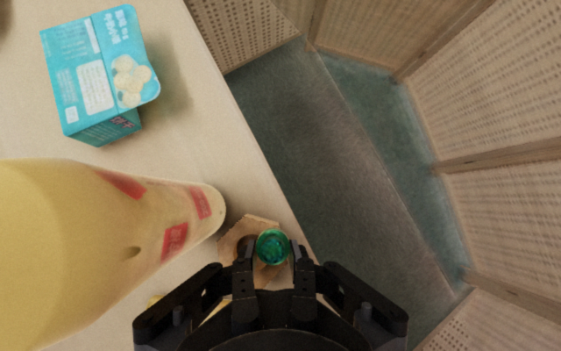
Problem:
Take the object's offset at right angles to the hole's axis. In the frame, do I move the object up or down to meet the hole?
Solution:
down

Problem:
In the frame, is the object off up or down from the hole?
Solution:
up

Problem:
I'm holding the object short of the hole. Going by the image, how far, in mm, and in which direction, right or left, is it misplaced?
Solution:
21.2 mm, right

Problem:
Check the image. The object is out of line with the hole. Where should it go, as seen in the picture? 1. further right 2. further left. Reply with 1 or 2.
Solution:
2
